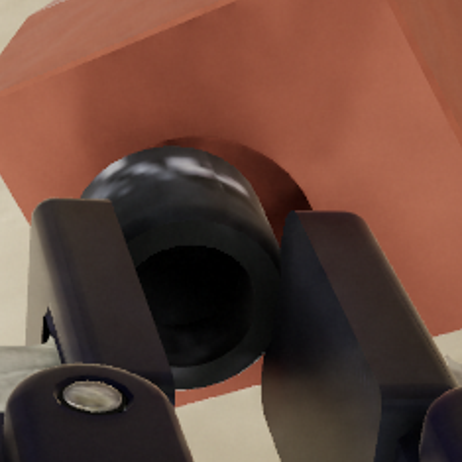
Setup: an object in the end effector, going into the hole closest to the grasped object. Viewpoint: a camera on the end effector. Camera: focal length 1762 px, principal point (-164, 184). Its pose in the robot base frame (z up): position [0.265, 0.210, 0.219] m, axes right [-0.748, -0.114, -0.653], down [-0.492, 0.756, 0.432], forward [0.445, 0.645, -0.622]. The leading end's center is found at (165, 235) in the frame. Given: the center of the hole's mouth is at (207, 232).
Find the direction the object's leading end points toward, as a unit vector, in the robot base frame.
[0.56, 0.30, -0.77]
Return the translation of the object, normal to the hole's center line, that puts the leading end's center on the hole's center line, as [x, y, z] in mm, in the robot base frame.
[-3.6, 2.4, -0.9]
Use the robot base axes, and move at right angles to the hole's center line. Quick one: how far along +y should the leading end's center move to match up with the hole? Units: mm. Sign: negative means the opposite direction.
2
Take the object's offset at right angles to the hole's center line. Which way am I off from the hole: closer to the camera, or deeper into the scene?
Closer to the camera.
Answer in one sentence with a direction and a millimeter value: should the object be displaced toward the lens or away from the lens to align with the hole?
It should be displaced 2 mm away from the lens.
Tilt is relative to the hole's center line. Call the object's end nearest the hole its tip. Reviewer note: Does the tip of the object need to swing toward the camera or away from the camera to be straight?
The tip needs to swing 13° toward the camera.
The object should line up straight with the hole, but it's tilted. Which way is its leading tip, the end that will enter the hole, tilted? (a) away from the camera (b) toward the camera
a
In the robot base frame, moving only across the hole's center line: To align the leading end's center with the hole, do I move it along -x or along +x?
-x
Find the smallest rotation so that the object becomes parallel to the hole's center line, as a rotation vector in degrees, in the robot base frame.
[-11, 18, -2]
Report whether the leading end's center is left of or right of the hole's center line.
left
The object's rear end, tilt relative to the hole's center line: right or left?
right
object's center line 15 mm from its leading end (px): (184, 298)
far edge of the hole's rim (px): (169, 314)
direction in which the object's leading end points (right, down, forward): [0.05, -0.39, 0.92]
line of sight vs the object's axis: 25°
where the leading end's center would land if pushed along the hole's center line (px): (180, 203)
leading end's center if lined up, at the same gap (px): (192, 265)
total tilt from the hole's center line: 21°
